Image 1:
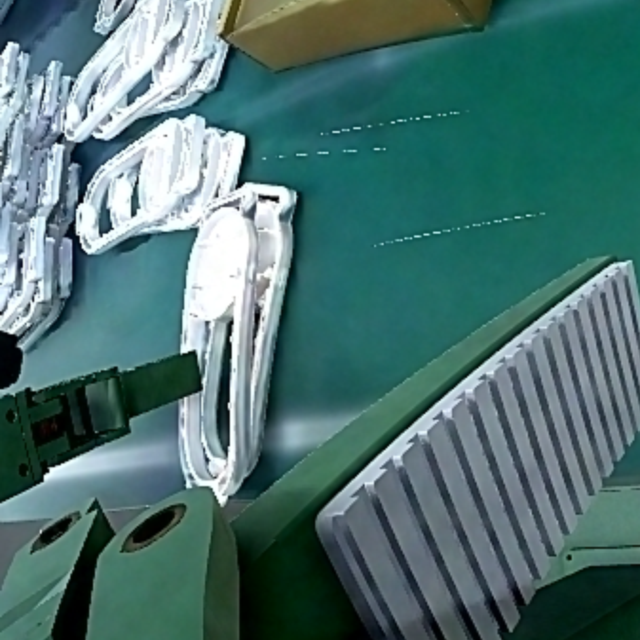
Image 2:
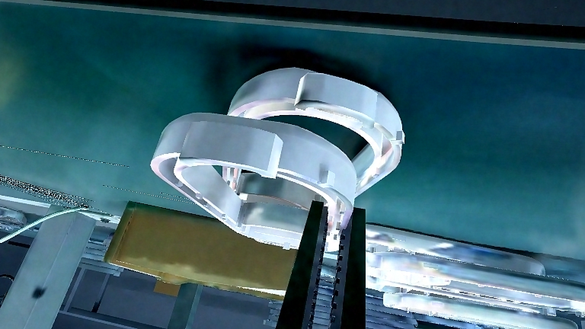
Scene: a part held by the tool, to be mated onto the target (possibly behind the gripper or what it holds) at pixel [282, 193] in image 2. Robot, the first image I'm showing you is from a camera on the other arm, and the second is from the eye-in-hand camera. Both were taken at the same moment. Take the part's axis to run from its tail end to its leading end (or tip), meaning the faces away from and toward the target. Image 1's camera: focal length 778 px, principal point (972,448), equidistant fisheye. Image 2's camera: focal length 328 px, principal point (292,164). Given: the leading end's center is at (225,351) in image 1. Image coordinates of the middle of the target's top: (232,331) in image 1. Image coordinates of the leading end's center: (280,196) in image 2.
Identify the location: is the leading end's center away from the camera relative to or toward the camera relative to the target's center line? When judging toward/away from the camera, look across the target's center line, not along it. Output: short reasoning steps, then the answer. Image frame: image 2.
Image 2: leading end at (280,196), target at (282,193)
Image 1: leading end at (225,351), target at (232,331)
Let g be the gap along the axis, d the offset away from image 2's camera, and s the offset to the right in image 2
s ≈ -0.9 mm
In image 2 it looks 1.6 mm out along the axis: 0.95 g + 0.31 d = 1.6
In image 1 it looks 11.2 mm across the axis (down is positive): -1.0 d = 11.2
Solving: g = 5.3 mm, d = -11.2 mm
Answer: toward

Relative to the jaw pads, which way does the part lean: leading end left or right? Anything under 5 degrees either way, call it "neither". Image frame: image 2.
neither

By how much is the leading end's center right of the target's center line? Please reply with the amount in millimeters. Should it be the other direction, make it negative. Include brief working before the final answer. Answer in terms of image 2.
Leading end at (280,196), target at (282,193)
Gap along the axis ≈ 5.4 mm
Pushed straight on, it lands at (282,186)
Its miss has a component of 1.7 px left
Scale that way ≈ 2.0 px/mm
Offset = 1.7 / 2.0 = 0.8 mm
Answer: -0.8

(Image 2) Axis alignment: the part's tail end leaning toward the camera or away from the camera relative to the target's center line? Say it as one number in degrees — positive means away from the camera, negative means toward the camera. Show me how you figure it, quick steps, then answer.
If it were straight, the part would be seen about 72° from end-on
It's seen about 76° from end-on
Its tail end leans 76 - 72 = 4° away from the camera, so its leading end points toward the camera
Answer: 4
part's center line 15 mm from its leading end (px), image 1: (206,348)
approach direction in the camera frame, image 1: [-0.02, -0.05, 1.00]
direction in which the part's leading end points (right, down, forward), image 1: [-0.02, 0.01, 1.00]
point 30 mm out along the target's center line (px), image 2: (270,252)
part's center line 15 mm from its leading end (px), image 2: (273,227)
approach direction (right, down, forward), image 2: [0.19, -0.90, 0.40]
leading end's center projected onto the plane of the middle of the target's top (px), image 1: (231,351)
